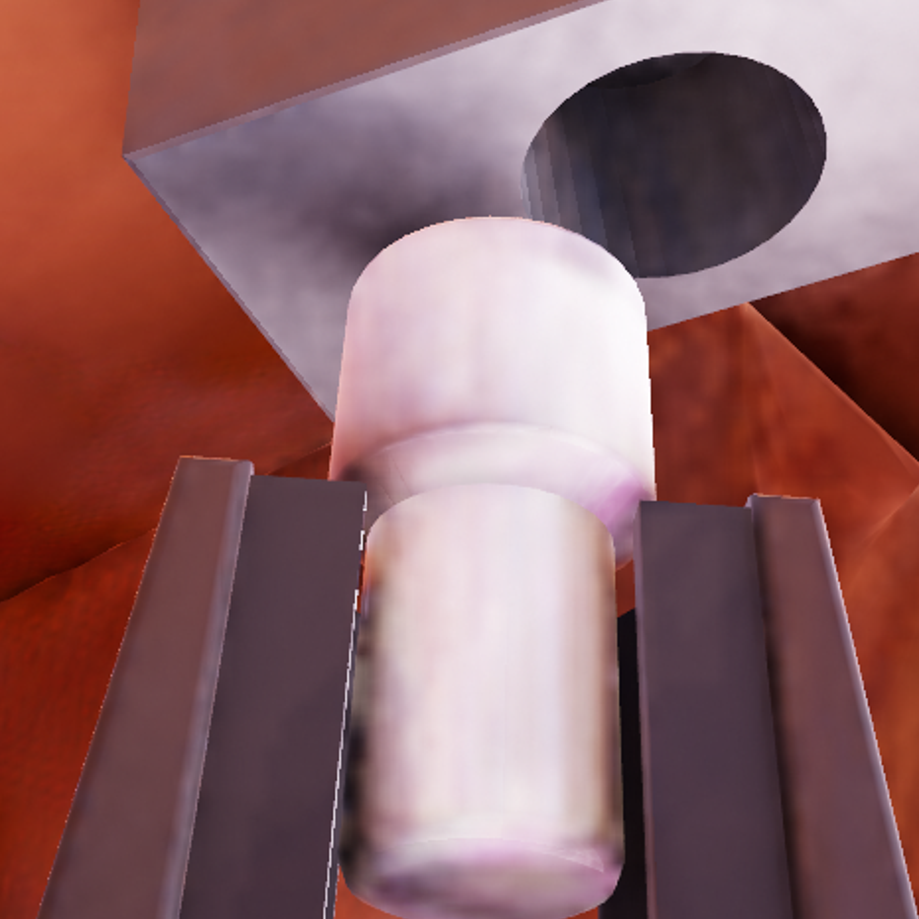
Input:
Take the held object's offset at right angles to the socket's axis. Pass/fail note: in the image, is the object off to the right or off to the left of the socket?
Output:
Off to the left

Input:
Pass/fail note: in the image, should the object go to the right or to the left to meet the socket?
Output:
To the right

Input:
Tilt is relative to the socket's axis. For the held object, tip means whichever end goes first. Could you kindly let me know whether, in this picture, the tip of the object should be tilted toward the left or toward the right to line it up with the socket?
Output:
The tip should be tilted toward the left.

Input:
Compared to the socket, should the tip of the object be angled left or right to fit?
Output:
Left.
